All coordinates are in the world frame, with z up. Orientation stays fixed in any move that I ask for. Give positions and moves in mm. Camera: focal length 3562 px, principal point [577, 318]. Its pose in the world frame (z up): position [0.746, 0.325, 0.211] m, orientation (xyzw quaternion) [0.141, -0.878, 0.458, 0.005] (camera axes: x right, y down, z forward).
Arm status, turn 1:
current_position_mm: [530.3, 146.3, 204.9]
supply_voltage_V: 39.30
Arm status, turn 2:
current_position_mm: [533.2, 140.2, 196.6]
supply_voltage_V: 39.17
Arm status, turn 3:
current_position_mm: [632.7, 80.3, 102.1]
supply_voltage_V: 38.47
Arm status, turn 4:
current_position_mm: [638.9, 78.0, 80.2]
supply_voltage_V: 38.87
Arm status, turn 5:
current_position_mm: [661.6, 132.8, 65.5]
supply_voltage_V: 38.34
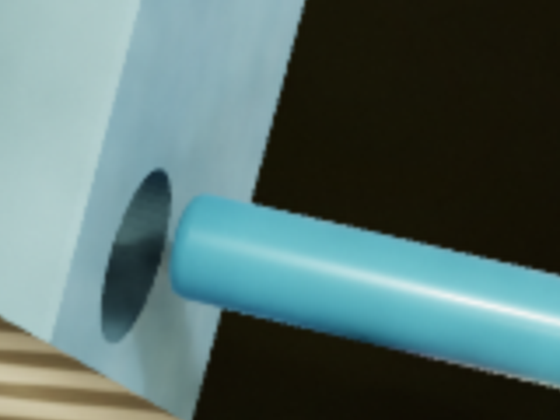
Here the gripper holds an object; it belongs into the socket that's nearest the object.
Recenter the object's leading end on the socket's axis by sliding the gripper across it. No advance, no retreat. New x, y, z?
[661.6, 132.8, 63.3]
